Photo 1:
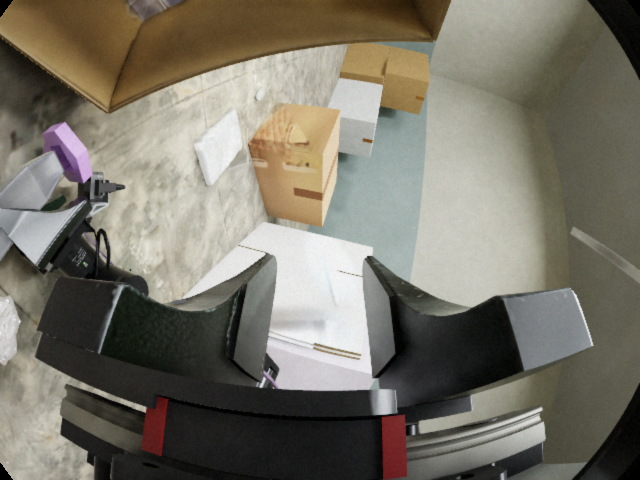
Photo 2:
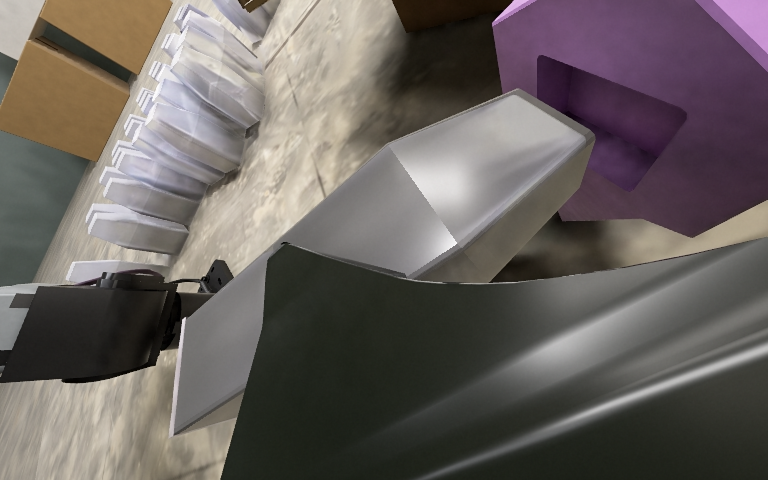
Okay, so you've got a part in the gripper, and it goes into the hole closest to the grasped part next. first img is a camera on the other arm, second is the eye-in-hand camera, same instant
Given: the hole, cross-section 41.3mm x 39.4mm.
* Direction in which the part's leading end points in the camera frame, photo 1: [0.21, -0.73, 0.66]
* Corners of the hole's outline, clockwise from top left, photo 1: [49, 146], [60, 145], [75, 171], [63, 170]

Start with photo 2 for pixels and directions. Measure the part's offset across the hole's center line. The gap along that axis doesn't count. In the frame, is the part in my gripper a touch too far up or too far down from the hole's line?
up

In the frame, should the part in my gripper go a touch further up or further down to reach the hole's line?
down

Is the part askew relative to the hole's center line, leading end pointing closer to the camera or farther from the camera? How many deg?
1° farther

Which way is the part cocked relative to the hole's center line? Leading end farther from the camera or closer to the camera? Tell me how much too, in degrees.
1° farther
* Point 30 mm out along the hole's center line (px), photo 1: [45, 174]
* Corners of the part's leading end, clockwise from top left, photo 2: [515, 84], [599, 133], [579, 191], [519, 144]
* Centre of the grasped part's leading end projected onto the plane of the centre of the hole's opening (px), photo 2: [576, 117]
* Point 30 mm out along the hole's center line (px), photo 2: [505, 191]
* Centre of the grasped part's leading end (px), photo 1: [55, 161]
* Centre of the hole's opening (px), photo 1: [61, 158]

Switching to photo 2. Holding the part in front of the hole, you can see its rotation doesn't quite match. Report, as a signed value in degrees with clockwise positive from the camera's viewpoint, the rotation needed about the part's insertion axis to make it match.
+2 degrees

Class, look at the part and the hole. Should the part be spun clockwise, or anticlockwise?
clockwise

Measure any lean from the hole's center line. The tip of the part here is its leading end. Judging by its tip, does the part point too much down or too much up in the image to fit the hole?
down

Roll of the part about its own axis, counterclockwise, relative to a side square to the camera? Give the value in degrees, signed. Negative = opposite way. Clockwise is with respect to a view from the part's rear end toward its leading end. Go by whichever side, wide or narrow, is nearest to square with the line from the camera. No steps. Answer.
31
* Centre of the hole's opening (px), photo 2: [586, 127]
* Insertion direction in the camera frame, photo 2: [0.73, -0.63, -0.28]
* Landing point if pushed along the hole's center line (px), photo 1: [60, 156]
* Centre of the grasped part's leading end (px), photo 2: [548, 140]

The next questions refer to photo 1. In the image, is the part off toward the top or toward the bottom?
Top
